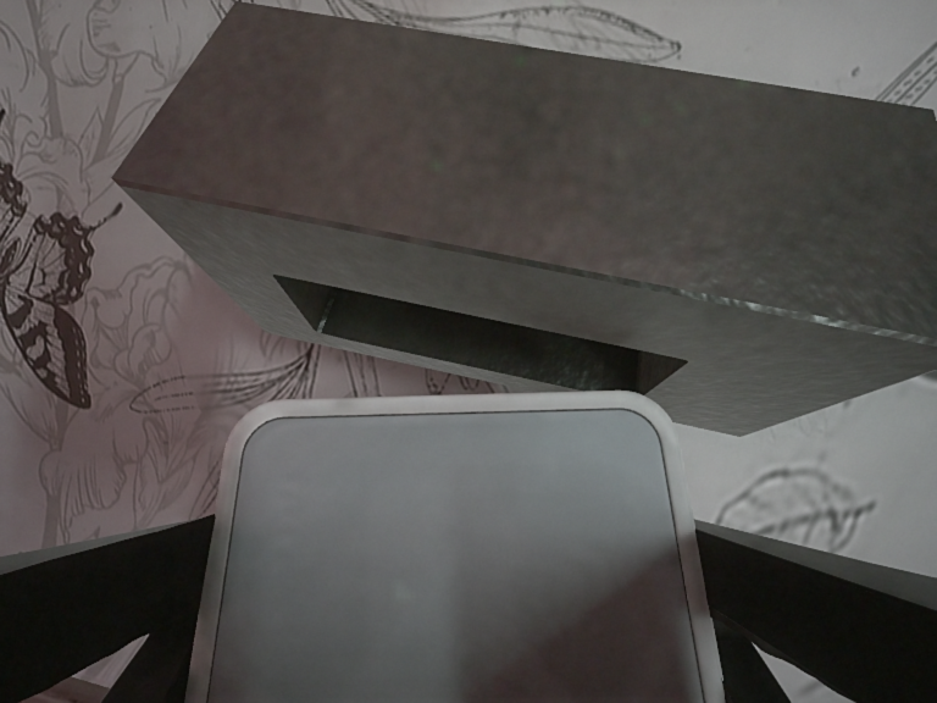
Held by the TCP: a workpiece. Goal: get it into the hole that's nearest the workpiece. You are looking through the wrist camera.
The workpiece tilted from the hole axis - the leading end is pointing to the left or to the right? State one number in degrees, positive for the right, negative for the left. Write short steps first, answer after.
Leading end at (453, 408)
30 mm back along its center line: (456, 603)
If it were straight, that would be at (406, 599)
The difference has a component of 50.1 px to the right
At about 6.65 px/mm, that's 50.1 / 6.65 = 7.5 mm
Its tail end leans asin(7.5 / 30) = 14° that way, so its leading end points to the left
=> -14

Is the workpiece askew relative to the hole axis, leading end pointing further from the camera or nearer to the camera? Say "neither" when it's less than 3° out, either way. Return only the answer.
neither

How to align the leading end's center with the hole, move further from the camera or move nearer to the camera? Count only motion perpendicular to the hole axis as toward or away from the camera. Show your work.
Leading end at (453, 408), hole at (471, 344)
Gap along the axis ≈ 12.0 mm
Pushed straight in, it lands at (469, 347)
Its miss has a component of 3.3 px further from the camera
Scale that way ≈ 2.1 px/mm
Offset = 3.3 / 2.1 = 1.6 mm
=> Nearer

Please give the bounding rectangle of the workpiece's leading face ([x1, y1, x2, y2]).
[251, 388, 650, 424]

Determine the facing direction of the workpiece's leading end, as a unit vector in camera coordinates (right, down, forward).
[-0.02, -0.94, 0.34]
